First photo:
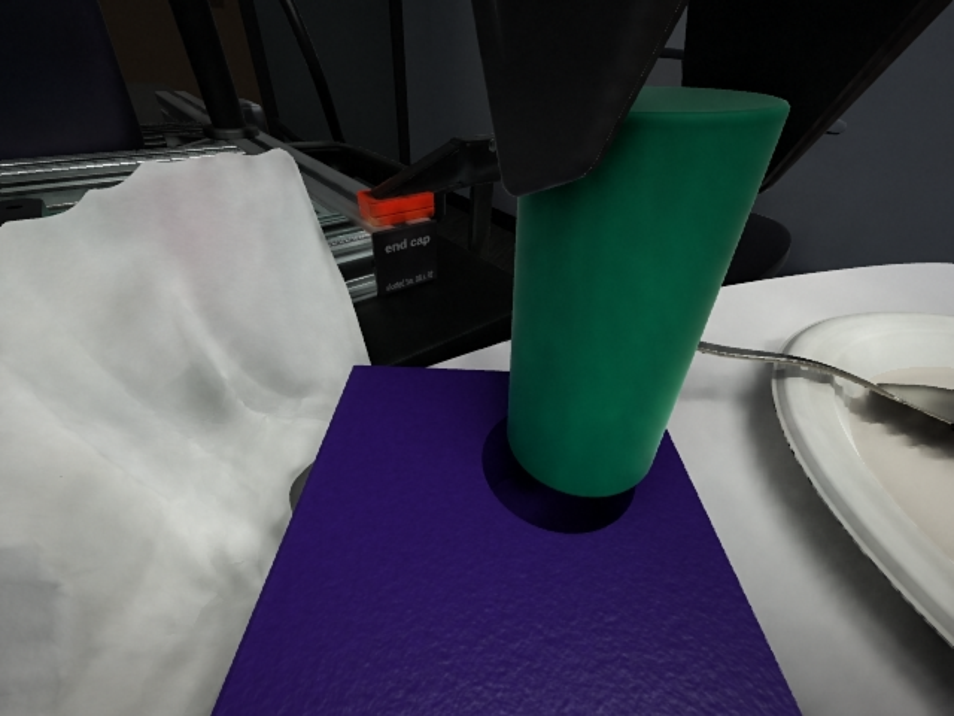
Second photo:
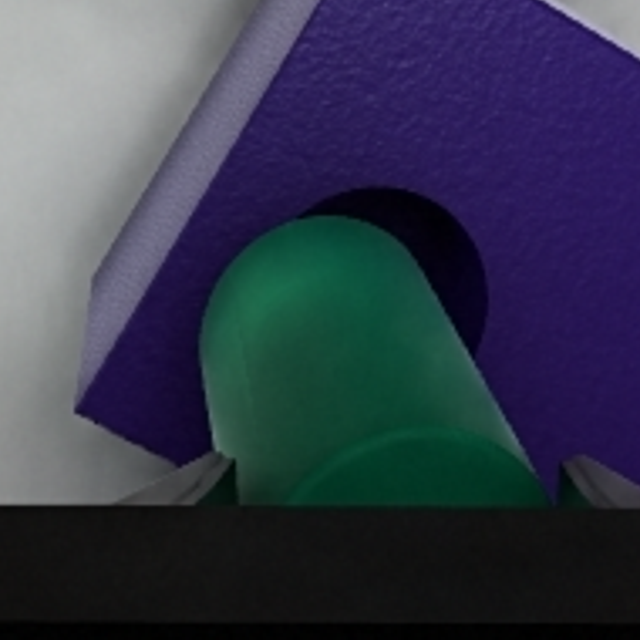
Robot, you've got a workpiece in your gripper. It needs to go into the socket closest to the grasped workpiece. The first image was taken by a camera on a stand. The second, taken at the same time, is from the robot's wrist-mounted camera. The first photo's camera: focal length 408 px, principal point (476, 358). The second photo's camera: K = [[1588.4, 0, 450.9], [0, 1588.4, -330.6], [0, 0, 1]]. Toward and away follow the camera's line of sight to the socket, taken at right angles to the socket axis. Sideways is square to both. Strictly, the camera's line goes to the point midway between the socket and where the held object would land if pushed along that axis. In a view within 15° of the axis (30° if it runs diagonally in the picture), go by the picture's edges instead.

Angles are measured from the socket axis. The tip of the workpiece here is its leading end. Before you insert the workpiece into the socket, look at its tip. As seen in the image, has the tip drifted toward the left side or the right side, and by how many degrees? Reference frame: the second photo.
The left side, 2 degrees
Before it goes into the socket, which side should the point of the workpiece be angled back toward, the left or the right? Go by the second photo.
It should be angled back toward the right.
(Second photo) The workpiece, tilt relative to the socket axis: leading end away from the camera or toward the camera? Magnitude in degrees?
toward, 2°
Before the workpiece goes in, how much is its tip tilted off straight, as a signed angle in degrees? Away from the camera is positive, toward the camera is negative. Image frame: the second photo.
-2°
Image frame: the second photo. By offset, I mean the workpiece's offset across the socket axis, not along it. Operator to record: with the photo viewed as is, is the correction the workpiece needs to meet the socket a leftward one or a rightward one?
Rightward
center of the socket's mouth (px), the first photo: (557, 460)
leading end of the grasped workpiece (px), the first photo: (577, 435)
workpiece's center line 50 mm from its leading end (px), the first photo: (631, 173)
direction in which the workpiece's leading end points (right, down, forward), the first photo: [0.01, 0.79, 0.61]
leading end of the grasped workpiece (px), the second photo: (318, 332)
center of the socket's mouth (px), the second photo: (371, 307)
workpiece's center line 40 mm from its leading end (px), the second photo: (374, 494)
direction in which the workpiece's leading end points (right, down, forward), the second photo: [-0.22, 0.01, 0.98]
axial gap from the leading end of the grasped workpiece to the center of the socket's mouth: 1.5 mm
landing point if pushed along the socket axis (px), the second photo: (317, 327)
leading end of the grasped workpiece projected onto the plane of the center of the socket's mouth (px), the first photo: (576, 441)
